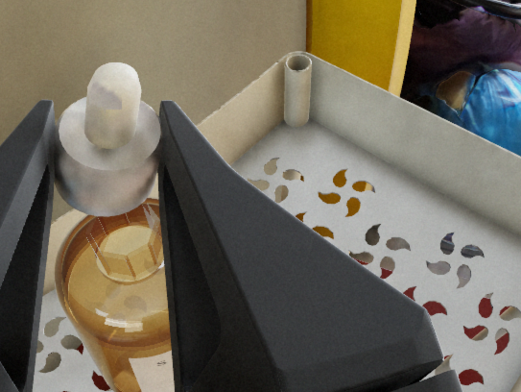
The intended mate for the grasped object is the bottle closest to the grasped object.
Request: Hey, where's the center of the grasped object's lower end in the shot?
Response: [104, 172]
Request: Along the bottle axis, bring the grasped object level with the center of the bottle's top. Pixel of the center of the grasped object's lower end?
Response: [120, 215]
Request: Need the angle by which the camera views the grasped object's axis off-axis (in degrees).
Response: 33.5
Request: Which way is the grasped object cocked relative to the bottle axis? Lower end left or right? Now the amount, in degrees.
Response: 10.4° left
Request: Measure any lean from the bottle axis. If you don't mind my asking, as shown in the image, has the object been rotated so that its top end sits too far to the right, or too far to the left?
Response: Its top end sits 10.4° too far to the right.
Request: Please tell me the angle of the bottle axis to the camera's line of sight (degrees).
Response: 33.6
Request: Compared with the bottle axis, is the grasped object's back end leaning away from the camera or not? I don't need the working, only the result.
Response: no
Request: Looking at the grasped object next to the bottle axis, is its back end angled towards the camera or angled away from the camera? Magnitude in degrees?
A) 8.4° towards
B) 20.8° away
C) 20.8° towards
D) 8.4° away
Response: A
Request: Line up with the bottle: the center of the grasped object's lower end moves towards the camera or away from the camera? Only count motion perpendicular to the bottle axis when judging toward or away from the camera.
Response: towards
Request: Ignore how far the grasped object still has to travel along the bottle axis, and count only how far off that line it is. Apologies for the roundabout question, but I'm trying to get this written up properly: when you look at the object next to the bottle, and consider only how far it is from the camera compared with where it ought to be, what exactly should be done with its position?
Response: Move it closer to the camera
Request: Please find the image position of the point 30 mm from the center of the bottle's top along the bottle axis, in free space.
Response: [96, 157]
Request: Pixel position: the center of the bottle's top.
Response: [122, 227]
